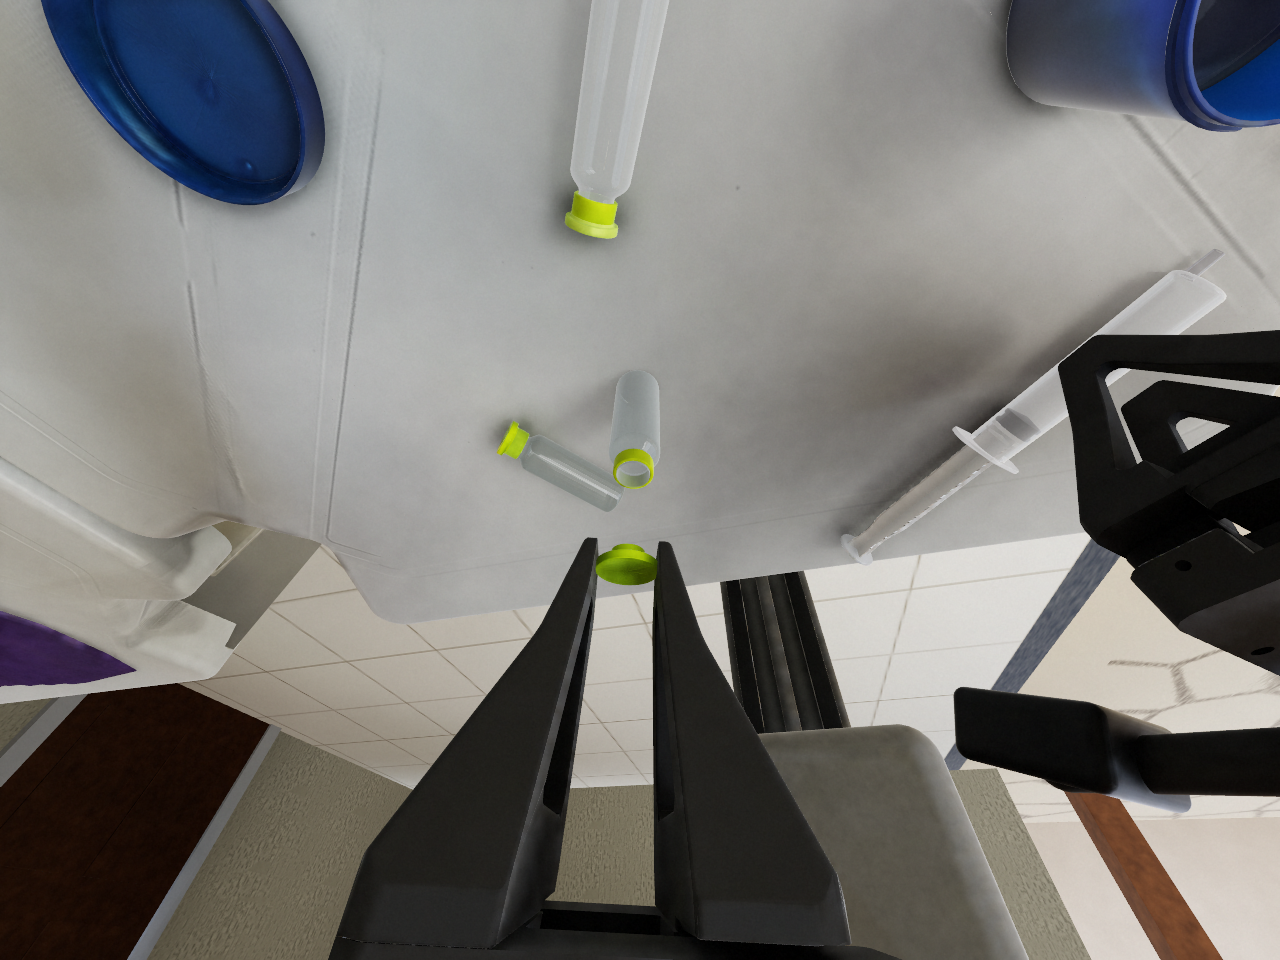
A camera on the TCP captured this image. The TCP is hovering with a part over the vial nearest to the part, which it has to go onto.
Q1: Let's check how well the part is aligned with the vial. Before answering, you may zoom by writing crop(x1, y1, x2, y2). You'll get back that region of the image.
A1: crop(530, 410, 730, 610)
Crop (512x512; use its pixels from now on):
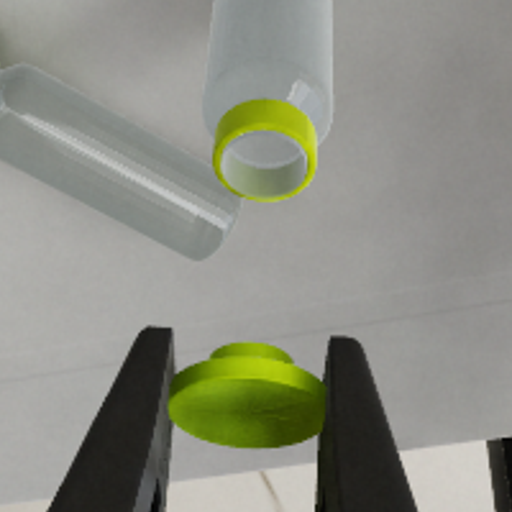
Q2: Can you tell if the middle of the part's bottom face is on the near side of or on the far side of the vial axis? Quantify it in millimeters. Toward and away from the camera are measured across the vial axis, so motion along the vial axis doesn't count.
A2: Near side, 3 mm
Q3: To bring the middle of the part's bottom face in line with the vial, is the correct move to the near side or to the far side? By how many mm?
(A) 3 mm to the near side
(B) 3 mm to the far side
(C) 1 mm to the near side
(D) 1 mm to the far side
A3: B
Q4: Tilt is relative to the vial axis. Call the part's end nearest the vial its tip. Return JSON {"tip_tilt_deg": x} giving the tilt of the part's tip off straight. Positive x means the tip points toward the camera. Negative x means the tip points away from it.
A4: {"tip_tilt_deg": 11}
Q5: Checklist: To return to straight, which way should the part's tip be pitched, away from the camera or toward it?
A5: The tip should be pitched 11° away from the camera.
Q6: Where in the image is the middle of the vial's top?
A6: [264, 165]
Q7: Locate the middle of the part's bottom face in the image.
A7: [251, 361]
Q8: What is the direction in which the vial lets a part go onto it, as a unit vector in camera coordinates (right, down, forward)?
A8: [0.03, -0.67, 0.74]
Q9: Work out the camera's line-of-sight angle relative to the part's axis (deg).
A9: 62 degrees
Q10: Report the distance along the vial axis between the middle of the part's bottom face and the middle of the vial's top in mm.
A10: 36 mm
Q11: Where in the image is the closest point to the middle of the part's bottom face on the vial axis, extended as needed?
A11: [250, 377]
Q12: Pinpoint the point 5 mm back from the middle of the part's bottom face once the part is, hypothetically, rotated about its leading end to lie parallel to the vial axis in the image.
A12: [249, 398]
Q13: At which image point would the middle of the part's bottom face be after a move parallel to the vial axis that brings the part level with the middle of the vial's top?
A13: [265, 150]
